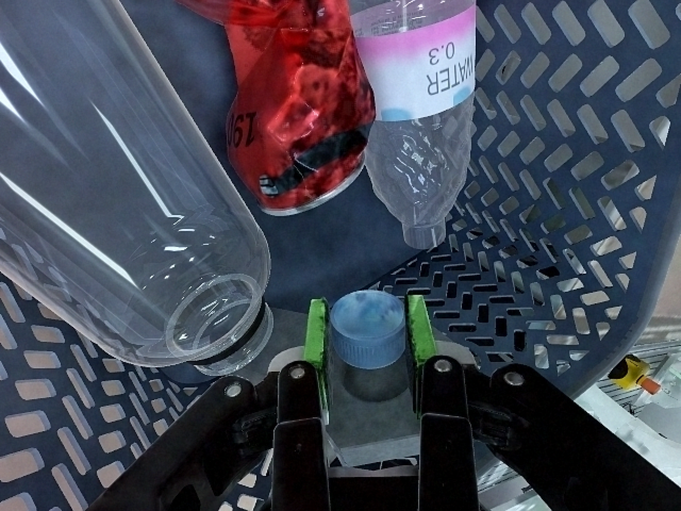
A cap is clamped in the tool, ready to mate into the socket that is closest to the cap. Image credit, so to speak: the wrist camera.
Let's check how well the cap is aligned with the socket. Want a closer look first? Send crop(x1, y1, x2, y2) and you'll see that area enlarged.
crop(270, 270, 460, 460)
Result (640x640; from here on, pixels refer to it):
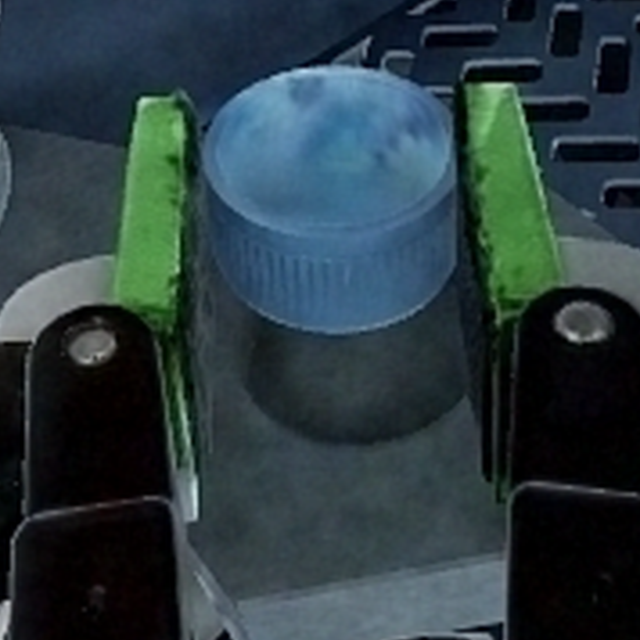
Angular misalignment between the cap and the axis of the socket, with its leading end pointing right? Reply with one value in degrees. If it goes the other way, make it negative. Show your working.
Leading end at [336, 246]
10 mm back along its center line: [334, 185]
If it were straight, that would be at [321, 193]
The difference has a component of 13.9 px right
At about 8.42 px/mm, that's 13.9 / 8.42 = 1.7 mm
Its tail end leans asin(1.7 / 10) = 10° that way, so its leading end points left
Answer: -10
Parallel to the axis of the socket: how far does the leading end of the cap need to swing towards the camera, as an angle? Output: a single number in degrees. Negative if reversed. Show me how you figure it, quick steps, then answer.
Leading end at [336, 246]
10 mm back along its center line: [334, 185]
If it were straight, that would be at [321, 193]
The difference has a component of 5.1 px away from the camera
At about 6.4 px/mm, that's 5.1 / 6.4 = 0.8 mm
Its tail end leans asin(0.8 / 10) = 5° that way, so its leading end points towards the camera
Answer: -5
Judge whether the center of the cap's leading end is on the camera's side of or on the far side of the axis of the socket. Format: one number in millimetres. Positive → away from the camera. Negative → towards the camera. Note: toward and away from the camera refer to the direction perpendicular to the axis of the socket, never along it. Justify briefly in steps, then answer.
Leading end at [336, 246], socket at [360, 324]
Gap along the axis ≈ 19.8 mm
Pushed straight in, it lands at [362, 340]
Its miss has a component of 15.5 px towards the camera
Scale that way ≈ 6.38 px/mm
Offset = 15.5 / 6.38 = 2.4 mm
Answer: -2.4
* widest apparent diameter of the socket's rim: 262 px
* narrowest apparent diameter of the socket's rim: 221 px
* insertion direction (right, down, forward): [0.22, 0.76, 0.61]
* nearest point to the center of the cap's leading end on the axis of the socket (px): [334, 230]
